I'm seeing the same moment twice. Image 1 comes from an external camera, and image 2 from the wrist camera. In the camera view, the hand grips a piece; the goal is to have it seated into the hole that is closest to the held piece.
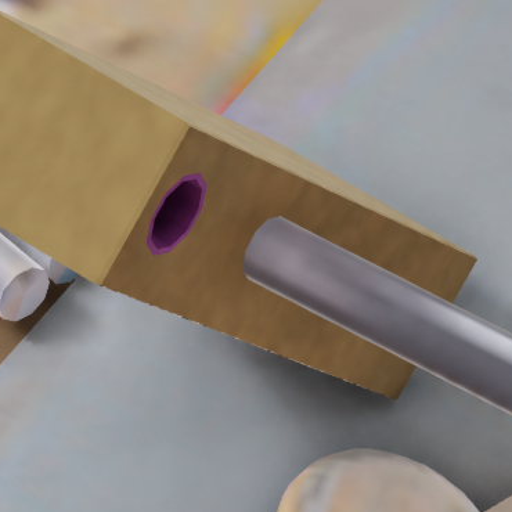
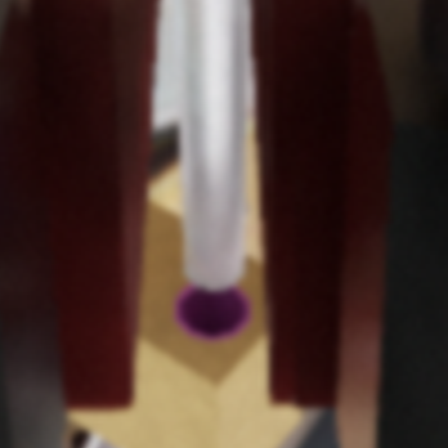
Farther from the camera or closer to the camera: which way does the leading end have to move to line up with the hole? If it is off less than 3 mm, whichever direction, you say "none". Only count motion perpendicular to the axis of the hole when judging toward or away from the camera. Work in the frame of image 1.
none
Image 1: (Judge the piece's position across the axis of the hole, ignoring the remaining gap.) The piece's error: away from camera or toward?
Toward the camera.
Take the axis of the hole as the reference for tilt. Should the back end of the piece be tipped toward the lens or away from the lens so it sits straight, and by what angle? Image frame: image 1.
Away from the lens, 3°
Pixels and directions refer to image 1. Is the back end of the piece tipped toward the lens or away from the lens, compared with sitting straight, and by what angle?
Toward the lens, 3°
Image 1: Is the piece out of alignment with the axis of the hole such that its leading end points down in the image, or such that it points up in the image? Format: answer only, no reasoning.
Down
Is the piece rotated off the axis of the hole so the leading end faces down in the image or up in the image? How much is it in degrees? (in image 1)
3° down
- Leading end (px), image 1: (263, 247)
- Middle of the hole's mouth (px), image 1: (176, 214)
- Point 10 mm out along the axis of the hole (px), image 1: (253, 259)
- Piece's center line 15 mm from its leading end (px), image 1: (383, 308)
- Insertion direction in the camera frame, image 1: [-0.75, -0.49, 0.46]
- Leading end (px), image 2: (214, 266)
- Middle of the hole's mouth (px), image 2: (212, 309)
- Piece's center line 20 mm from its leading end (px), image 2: (213, 155)
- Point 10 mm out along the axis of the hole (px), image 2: (212, 257)
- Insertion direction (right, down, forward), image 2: [-0.02, 0.65, 0.76]
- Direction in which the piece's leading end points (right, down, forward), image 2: [-0.03, 0.60, 0.80]
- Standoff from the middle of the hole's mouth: 1.10 cm
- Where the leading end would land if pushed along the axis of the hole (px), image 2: (215, 324)
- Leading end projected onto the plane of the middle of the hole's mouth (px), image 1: (178, 197)
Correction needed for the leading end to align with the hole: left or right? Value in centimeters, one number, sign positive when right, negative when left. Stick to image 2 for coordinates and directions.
-0.03
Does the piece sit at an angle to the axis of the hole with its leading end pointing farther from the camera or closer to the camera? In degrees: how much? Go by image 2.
4° farther
